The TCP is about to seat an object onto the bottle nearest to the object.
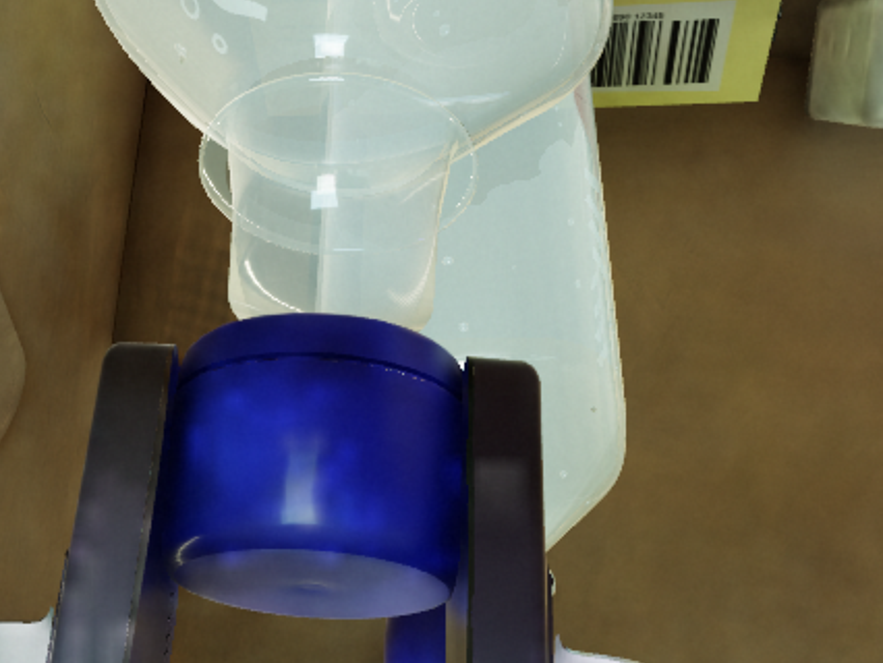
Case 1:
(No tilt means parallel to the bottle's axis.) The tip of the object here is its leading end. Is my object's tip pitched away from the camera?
No.

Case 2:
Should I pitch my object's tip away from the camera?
Yes.

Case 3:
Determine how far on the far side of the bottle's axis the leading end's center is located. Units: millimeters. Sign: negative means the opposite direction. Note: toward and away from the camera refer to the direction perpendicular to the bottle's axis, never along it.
-6

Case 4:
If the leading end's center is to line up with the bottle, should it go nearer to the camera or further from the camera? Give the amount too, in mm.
Further, 6 mm

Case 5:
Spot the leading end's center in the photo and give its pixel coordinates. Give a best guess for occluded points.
(323, 369)

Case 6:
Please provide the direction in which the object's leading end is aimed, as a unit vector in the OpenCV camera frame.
[0.07, -0.86, 0.51]

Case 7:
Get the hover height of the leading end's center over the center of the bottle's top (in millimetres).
12 mm

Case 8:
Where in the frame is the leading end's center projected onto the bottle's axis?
(324, 398)

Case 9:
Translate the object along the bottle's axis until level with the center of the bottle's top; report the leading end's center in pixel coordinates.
(328, 271)

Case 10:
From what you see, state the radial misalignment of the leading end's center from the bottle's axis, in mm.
6 mm
